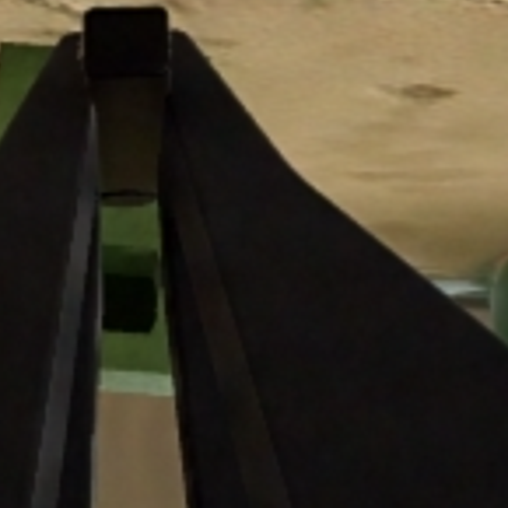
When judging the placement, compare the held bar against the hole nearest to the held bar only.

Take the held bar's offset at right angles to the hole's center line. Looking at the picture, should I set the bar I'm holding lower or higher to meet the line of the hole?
lower
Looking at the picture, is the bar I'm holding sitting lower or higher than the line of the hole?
higher
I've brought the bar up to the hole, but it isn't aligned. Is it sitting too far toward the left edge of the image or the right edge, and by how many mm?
The right edge, 2.3 mm
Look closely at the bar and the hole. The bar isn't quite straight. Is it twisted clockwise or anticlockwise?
anticlockwise
